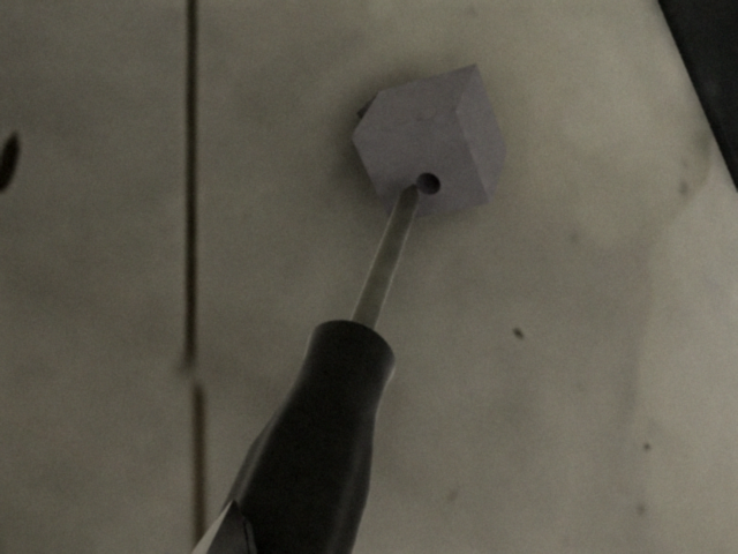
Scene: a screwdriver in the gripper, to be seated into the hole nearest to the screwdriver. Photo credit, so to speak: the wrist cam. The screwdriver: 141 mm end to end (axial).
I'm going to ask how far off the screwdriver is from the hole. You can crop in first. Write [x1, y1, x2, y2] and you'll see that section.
[360, 140, 480, 260]
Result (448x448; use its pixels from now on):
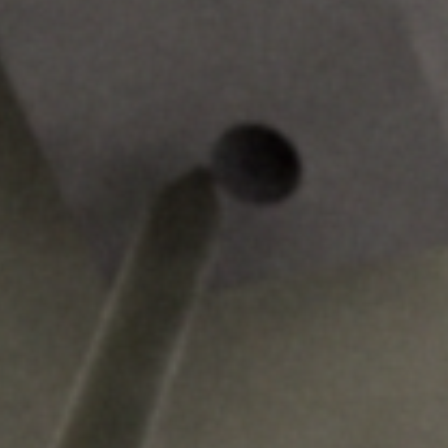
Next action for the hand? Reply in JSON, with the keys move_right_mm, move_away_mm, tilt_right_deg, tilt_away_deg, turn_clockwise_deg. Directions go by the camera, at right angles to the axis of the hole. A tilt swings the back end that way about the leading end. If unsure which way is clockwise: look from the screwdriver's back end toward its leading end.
{"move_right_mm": 3.1, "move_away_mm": -0.3, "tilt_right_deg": -2, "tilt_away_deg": 4, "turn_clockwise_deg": 0}
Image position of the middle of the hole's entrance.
(255, 165)
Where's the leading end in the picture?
(201, 172)
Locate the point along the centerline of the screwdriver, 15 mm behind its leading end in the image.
(157, 291)
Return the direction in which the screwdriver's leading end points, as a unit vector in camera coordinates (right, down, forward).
[0.23, -0.58, 0.78]
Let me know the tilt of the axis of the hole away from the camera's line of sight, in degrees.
34.4
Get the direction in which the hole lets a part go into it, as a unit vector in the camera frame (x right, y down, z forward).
[0.28, -0.61, 0.74]
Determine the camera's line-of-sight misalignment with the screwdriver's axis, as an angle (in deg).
31.1
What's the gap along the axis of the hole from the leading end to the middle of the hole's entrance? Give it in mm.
3.0 mm
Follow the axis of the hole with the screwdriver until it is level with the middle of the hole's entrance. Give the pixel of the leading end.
(212, 149)
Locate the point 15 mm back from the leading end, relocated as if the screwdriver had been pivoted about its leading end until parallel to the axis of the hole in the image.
(142, 299)
